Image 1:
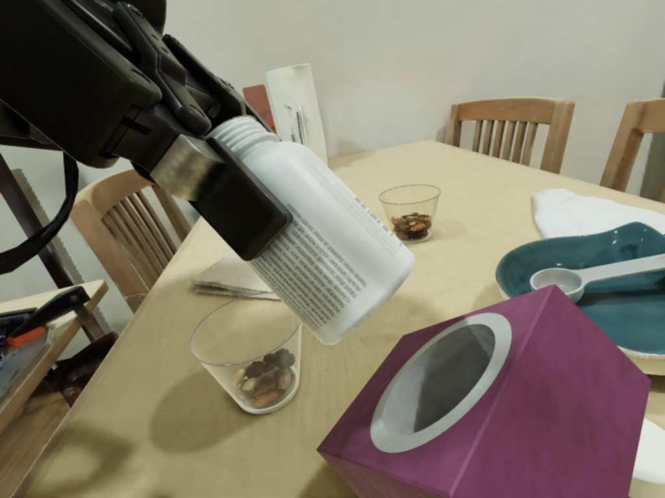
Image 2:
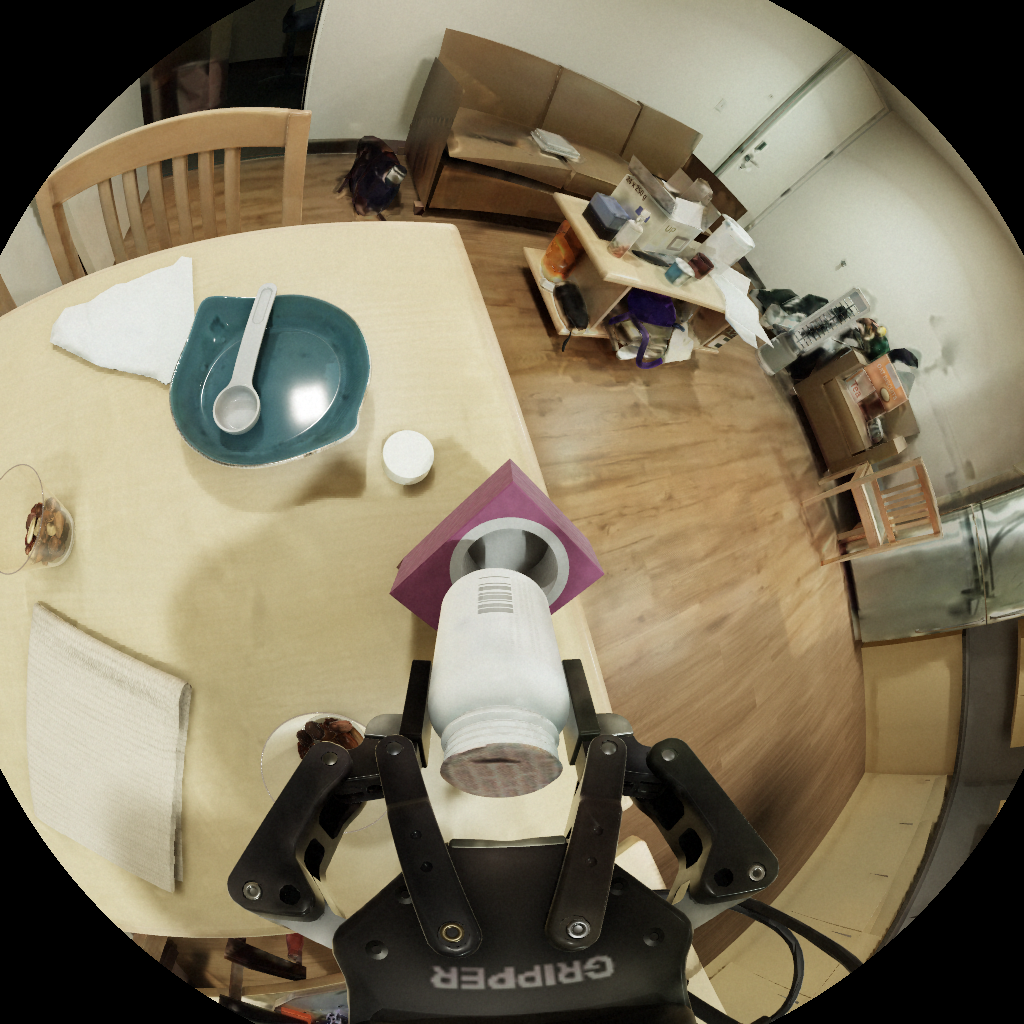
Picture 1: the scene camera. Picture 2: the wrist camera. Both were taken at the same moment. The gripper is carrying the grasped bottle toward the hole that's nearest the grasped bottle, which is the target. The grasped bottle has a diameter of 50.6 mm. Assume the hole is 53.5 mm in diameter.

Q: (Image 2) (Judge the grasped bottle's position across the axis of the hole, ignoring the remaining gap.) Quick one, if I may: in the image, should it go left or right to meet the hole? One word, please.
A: right
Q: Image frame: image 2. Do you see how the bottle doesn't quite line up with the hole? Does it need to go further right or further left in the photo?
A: It needs to go further right.
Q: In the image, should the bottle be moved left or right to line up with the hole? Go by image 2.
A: Right
